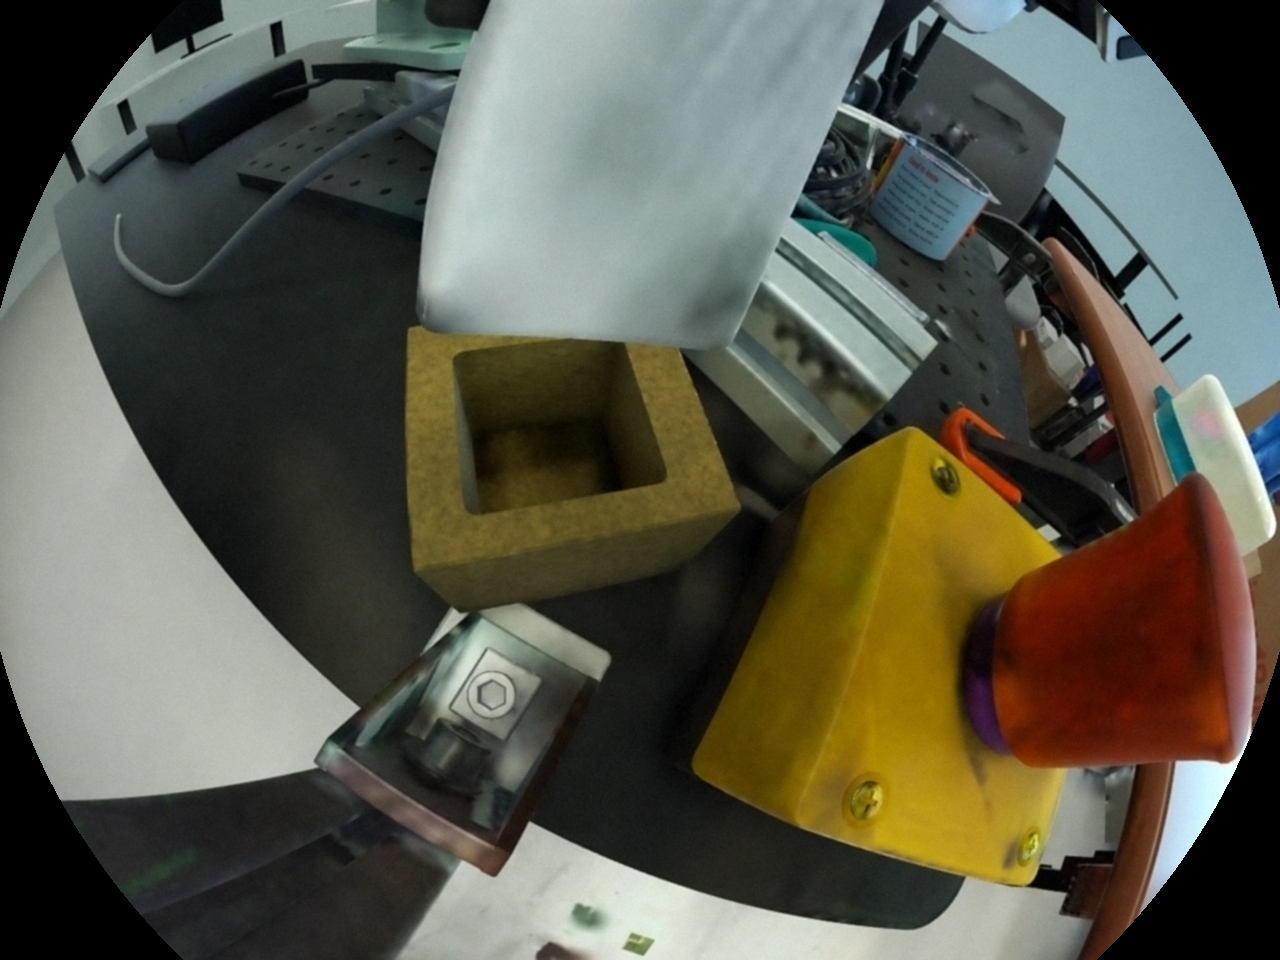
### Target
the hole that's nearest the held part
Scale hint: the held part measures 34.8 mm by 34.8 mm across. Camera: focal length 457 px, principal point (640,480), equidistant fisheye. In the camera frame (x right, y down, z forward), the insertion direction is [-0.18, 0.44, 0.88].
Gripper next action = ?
Tilt the held part's tail end 10° left and 14° to the near side, pivoting on its lower end. Then push it straight in.

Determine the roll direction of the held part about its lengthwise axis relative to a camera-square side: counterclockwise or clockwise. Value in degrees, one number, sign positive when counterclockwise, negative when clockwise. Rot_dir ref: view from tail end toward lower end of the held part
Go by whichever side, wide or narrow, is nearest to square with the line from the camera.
18

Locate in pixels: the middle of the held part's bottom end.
(558,268)

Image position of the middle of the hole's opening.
(551,411)

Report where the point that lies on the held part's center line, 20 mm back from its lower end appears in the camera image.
(606,119)

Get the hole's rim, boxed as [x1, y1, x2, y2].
[452, 333, 670, 517]

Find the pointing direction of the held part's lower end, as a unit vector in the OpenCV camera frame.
[-0.34, 0.63, 0.70]

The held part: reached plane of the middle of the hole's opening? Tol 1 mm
No

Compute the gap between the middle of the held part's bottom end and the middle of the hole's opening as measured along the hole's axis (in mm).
32.5

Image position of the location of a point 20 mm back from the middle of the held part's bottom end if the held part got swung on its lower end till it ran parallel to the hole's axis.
(572,122)

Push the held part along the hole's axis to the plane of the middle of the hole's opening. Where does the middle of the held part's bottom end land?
(550,411)
